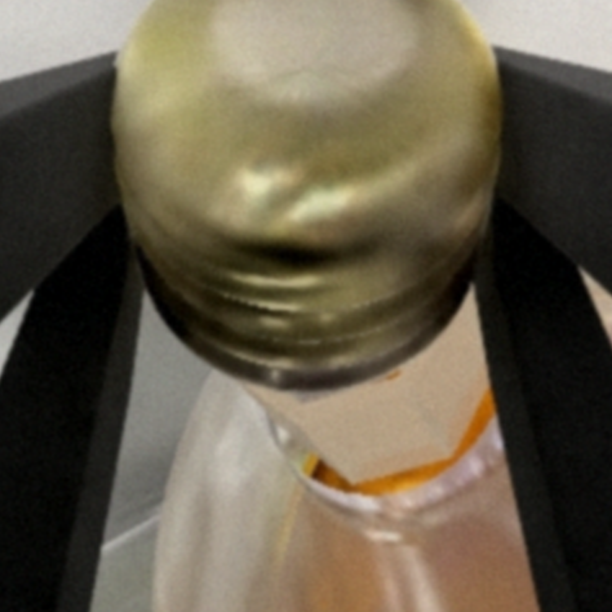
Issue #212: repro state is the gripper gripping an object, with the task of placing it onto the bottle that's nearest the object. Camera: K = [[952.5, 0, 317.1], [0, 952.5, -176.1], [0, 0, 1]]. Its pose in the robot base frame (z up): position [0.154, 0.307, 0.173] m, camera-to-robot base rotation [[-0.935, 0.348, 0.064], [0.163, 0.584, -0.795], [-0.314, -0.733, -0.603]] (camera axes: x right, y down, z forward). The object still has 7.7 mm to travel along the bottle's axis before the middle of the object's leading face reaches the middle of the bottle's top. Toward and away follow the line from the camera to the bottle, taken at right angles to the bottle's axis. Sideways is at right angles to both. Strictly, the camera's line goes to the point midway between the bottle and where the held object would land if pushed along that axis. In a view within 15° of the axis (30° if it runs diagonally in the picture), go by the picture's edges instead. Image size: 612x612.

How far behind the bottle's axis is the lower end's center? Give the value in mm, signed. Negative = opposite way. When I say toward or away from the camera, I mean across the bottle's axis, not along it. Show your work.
Lower end at (308, 203), bottle at (333, 273)
Gap along the axis ≈ 7.7 mm
Pushed straight on, it lands at (336, 246)
Its miss has a component of 19.2 px away from the viewer
Scale that way ≈ 10.58 px/mm
Offset = 19.2 / 10.58 = 1.8 mm
Final answer: 1.8
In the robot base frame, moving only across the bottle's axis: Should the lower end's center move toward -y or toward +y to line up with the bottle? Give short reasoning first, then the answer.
Move to the right ≈ -1.4 mm, along [-0.93, -0.36, 0.00]
Move away from the viewer ≈ -1.8 mm, along [0.36, -0.93, 0.00]
y: -1.4 × -0.36 + -1.8 × -0.93 = 2.2 mm
Final answer: +y
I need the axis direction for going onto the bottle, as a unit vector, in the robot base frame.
[0.00, 0.00, -1.00]
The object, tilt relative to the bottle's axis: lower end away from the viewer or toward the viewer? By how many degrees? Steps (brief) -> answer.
Lower end at (308, 203)
10 mm back along its center line: (311, 137)
If it were straight, that would be at (266, 139)
The difference has a component of 20.8 px toward the viewer
At about 10.72 px/mm, that's 20.8 / 10.72 = 1.9 mm
Its top leans asin(1.9 / 10) = 11° that way, so its lower end points away from the viewer
Final answer: 11 degrees away
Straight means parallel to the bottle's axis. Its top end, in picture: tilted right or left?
right
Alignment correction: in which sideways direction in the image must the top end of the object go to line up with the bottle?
Left
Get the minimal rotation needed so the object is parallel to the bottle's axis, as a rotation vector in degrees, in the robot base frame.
[5, 19, 0]
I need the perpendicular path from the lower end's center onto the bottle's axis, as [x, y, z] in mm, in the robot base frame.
[0.7, 2.2, 0.0]
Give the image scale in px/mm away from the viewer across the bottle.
10.8
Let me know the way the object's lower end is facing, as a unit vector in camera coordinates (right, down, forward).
[-0.03, 0.76, 0.65]
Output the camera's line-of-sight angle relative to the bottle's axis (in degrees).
30
